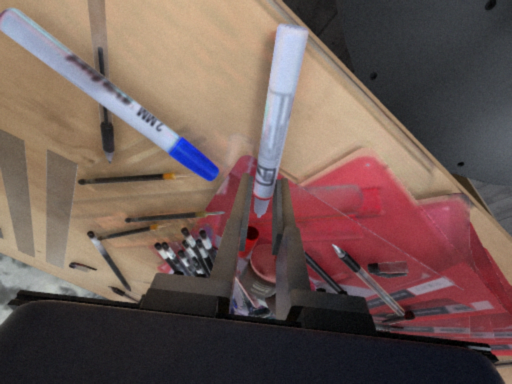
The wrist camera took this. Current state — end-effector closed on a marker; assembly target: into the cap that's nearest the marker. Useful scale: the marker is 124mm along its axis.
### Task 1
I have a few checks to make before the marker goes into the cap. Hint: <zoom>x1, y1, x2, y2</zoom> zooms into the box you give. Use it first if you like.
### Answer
<zoom>210, 180, 310, 280</zoom>
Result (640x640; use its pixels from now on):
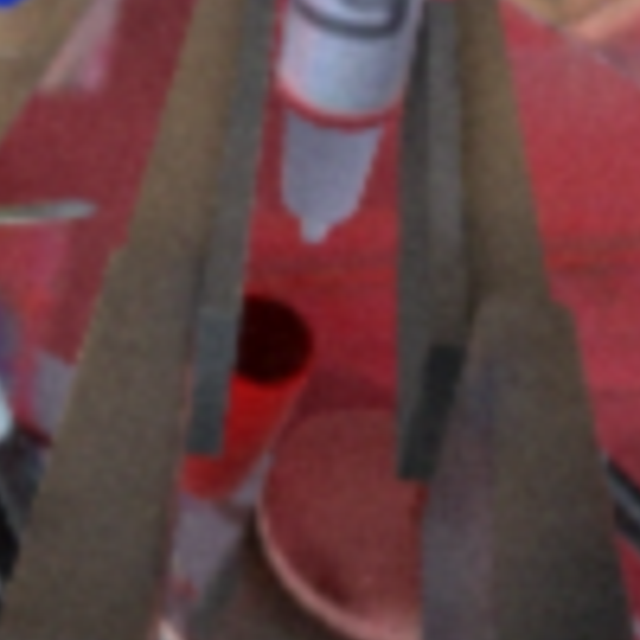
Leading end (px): (312, 236)
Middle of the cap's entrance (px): (260, 339)
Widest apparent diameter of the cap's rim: 100 px
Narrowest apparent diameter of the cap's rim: 80 px
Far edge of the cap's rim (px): (276, 302)
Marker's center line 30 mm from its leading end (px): (349, 49)
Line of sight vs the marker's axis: 44°
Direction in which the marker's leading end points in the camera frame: [-0.13, 0.75, 0.65]
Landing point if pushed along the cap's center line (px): (253, 369)
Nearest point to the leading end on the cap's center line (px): (319, 205)
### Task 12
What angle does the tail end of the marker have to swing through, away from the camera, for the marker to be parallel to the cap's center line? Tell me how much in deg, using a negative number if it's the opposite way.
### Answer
-2
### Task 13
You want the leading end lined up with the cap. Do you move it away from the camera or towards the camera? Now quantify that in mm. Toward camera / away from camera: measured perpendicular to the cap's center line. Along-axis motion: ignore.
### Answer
Away, 5 mm
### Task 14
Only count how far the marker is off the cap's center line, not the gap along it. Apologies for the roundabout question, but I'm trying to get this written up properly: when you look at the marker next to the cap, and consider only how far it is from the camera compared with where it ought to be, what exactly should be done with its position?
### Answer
Move it farther from the camera
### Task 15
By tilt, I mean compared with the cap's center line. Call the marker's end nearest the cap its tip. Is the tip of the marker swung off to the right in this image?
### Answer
Yes.
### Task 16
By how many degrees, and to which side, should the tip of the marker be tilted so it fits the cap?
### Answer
9° to the left
